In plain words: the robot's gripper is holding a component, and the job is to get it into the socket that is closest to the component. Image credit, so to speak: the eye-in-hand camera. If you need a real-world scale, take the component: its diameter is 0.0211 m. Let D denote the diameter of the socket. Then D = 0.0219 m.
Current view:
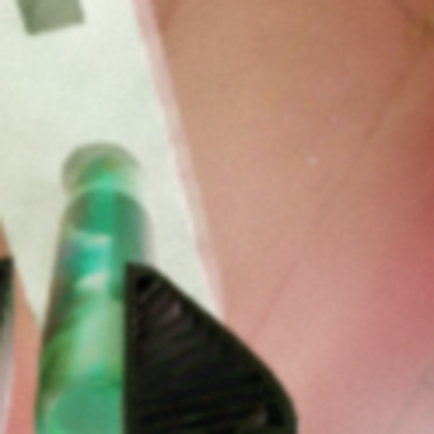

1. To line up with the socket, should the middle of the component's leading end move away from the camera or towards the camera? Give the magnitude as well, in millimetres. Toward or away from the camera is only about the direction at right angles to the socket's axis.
12.9 mm away

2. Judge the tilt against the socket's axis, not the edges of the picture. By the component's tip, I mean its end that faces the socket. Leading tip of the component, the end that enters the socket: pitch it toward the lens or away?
Toward the lens

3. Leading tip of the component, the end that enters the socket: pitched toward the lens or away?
Away
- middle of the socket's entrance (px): [101, 177]
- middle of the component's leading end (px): [109, 191]
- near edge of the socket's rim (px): [104, 142]
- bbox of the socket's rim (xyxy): [60, 141, 142, 212]
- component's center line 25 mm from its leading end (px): [106, 237]
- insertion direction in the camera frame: [0.08, -0.45, 0.89]
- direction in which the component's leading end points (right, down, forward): [0.06, -0.33, 0.94]
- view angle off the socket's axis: 30°
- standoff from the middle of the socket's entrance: 28.4 mm
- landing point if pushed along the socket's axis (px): [114, 136]
